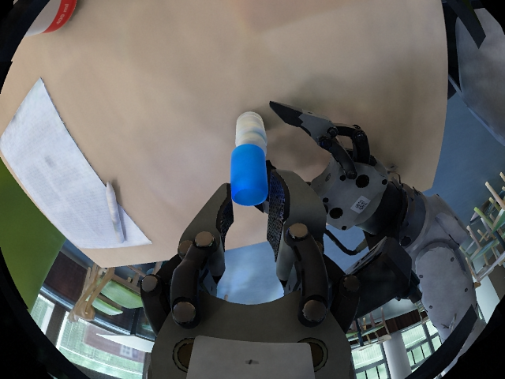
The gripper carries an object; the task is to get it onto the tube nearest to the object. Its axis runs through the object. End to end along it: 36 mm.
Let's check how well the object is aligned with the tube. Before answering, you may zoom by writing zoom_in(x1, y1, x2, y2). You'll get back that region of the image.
zoom_in(210, 110, 310, 210)
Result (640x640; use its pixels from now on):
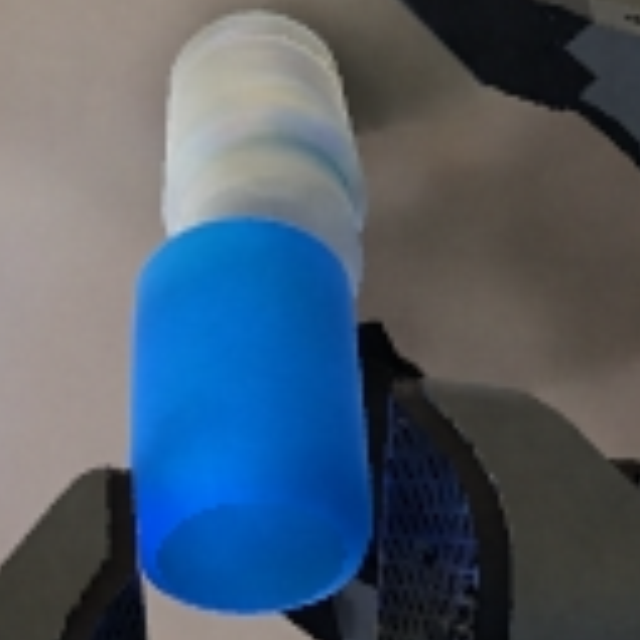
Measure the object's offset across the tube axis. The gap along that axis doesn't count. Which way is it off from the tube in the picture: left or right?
Left
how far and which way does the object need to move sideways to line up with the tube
3.4 mm right
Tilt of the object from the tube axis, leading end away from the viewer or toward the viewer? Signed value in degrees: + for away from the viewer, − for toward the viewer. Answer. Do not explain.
-14
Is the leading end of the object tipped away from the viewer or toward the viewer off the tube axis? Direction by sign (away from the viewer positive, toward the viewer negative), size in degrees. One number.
-14
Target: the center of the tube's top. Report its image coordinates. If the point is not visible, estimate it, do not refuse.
(271, 271)
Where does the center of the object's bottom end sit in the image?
(243, 298)
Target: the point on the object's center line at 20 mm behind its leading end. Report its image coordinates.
(247, 432)
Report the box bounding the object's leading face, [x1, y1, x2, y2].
[134, 215, 351, 372]
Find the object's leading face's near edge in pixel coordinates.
(235, 215)
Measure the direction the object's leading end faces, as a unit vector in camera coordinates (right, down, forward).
[-0.04, -0.80, 0.60]
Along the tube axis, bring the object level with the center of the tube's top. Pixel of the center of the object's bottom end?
(242, 276)
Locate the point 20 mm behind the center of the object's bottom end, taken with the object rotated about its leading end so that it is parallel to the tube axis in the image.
(248, 396)
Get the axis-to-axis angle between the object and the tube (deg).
14
